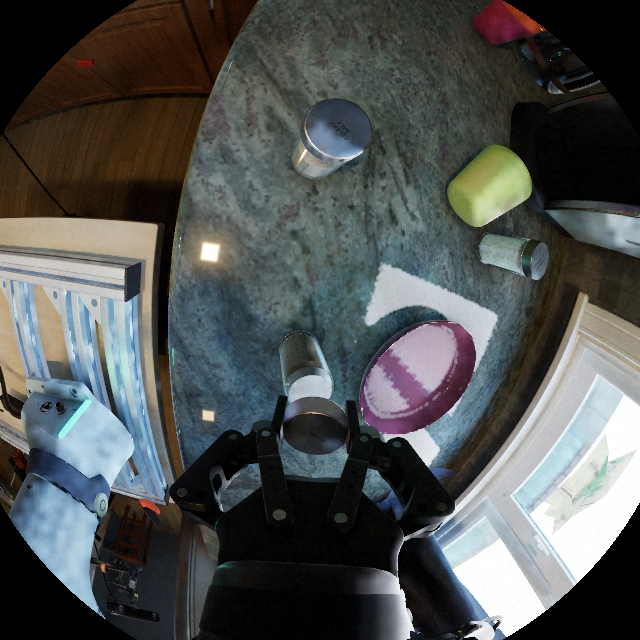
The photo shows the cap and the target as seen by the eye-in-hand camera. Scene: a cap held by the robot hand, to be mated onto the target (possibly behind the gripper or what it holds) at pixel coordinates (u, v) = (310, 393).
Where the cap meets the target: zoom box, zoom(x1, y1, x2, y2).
zoom(250, 350, 370, 470)
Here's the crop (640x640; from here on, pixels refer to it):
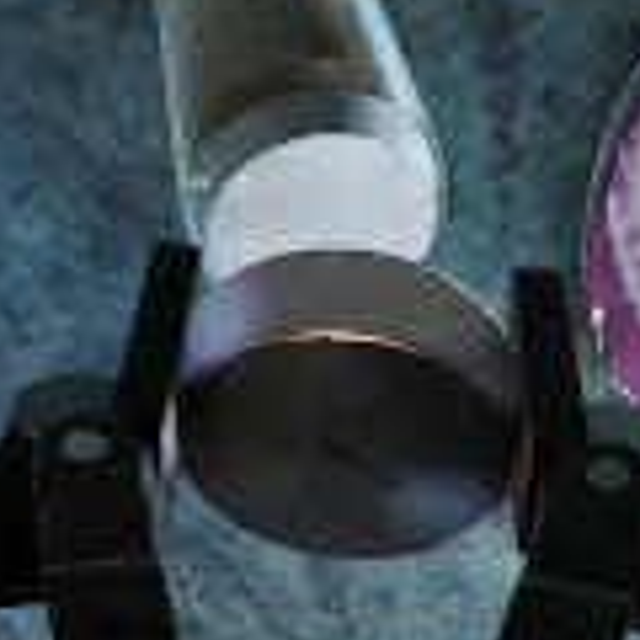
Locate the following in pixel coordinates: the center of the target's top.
x=323, y=234
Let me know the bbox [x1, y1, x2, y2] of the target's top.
[197, 130, 448, 327]
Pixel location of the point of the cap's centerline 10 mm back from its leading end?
x=342, y=428
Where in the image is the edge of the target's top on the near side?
x=297, y=133
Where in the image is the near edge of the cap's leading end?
x=316, y=245
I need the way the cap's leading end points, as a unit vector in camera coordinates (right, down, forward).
[0.07, -0.36, 0.93]
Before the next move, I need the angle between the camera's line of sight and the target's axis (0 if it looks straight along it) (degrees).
40
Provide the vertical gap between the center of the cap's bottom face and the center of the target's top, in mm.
37.9
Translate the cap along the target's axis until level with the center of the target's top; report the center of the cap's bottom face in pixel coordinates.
x=304, y=206
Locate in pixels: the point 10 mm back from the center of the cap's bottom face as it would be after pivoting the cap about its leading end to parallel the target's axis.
x=363, y=428
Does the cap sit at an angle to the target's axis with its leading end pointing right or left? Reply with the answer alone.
Right
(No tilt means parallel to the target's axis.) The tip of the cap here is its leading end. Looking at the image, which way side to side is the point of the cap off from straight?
Right
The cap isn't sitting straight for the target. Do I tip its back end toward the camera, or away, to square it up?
Away
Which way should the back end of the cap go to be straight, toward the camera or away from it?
Away from the camera, by 4°.
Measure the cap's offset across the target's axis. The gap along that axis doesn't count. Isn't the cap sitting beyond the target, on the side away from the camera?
No
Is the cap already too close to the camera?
Yes
